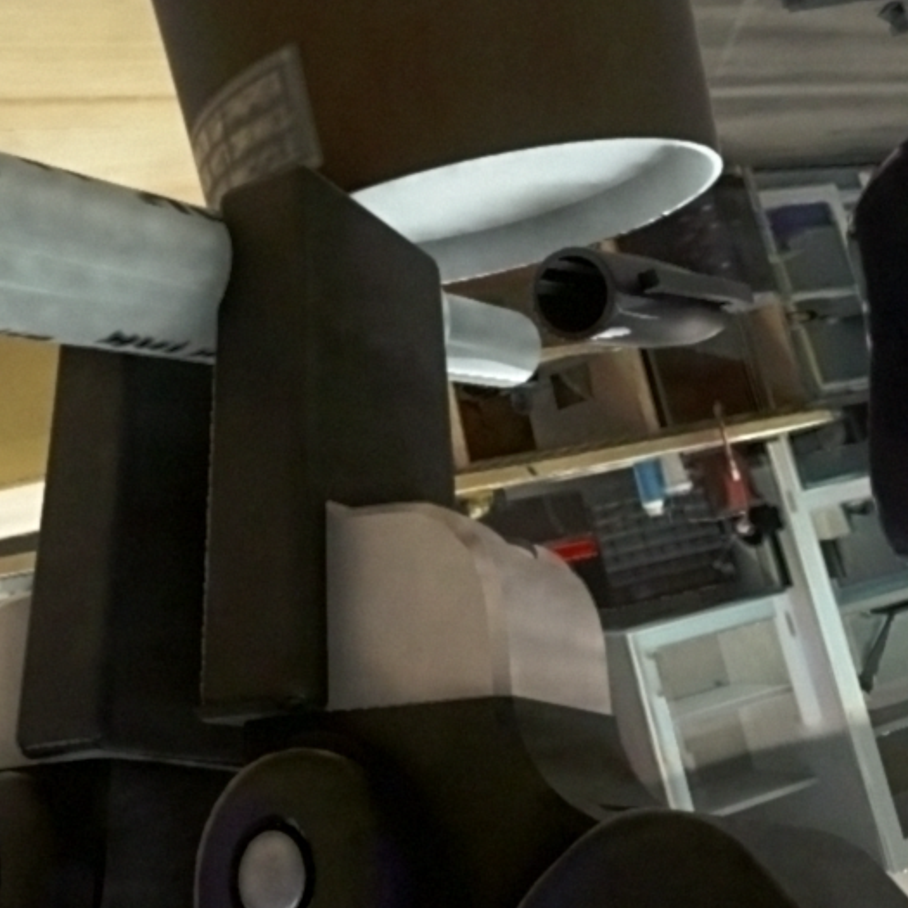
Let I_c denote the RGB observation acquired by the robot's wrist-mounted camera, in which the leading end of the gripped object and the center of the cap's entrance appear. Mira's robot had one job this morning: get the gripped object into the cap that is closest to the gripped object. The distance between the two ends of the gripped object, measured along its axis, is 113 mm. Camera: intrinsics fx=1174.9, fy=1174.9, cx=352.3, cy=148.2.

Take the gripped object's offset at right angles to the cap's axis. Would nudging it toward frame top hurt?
No
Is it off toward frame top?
No
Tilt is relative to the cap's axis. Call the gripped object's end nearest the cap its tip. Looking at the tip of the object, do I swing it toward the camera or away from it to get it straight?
Toward
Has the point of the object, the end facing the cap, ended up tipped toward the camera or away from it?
Away from it
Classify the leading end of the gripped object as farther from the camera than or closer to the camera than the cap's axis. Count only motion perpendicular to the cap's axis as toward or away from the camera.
Closer
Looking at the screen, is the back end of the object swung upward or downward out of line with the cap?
upward
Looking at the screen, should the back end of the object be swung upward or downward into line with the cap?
downward
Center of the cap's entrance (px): (571, 293)
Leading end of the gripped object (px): (505, 348)
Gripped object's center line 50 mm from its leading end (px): (253, 297)
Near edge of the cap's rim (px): (607, 296)
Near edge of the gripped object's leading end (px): (541, 352)
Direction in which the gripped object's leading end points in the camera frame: [0.52, 0.22, 0.82]
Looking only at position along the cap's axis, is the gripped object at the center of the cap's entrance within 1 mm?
No
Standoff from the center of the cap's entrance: 20.7 mm
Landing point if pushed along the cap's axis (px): (586, 352)
